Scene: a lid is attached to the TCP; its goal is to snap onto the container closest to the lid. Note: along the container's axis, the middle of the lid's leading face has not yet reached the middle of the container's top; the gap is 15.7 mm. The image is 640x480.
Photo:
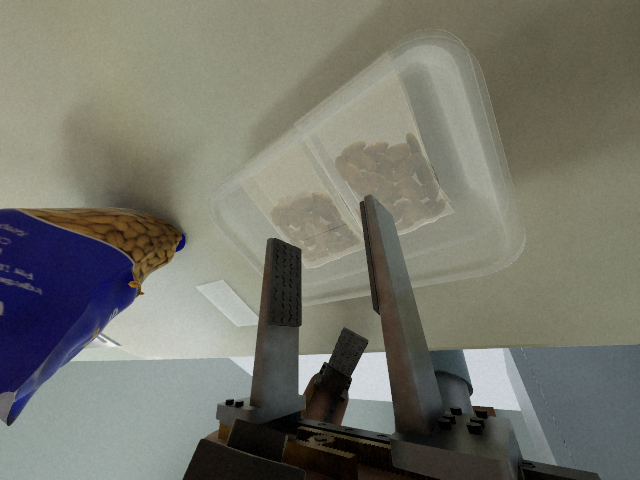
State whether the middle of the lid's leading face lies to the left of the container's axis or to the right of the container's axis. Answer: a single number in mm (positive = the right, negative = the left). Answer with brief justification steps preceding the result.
Leading end at (336, 226), container at (342, 207)
Gap along the axis ≈ 15.7 mm
Pushed straight on, it lands at (340, 213)
Its miss has a component of 0.4 px to the left
Scale that way ≈ 1.5 px/mm
Offset = 0.4 / 1.5 = 0.3 mm
Final answer: -0.3
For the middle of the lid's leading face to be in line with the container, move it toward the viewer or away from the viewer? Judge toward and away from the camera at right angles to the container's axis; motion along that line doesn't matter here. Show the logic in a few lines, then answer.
Leading end at (336, 226), container at (342, 207)
Gap along the axis ≈ 15.7 mm
Pushed straight on, it lands at (340, 213)
Its miss has a component of 6.1 px away from the viewer
Scale that way ≈ 1.29 px/mm
Offset = 6.1 / 1.29 = 4.7 mm
Final answer: Toward
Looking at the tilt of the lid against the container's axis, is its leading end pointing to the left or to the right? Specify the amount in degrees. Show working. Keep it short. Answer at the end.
Leading end at (336, 226)
10 mm back along its center line: (332, 235)
If it were straight, that would be at (333, 236)
The difference has a component of 1.4 px to the left
At about 1.7 px/mm, that's 1.4 / 1.7 = 0.8 mm
Its rear end leans asin(0.8 / 10) = 5° that way, so its leading end points to the right
Final answer: 5 deg right
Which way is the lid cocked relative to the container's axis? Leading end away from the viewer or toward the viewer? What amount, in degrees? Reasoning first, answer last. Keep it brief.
Leading end at (336, 226)
10 mm back along its center line: (332, 235)
If it were straight, that would be at (333, 236)
The difference has a component of 0.3 px away from the viewer
At about 1.33 px/mm, that's 0.3 / 1.33 = 0.2 mm
Its rear end leans asin(0.2 / 10) = 1° that way, so its leading end points toward the viewer
Final answer: 1 deg toward
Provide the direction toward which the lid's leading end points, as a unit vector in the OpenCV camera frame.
[0.31, -0.60, 0.74]
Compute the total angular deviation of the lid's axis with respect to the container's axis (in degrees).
5
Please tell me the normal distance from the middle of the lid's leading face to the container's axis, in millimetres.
4.8
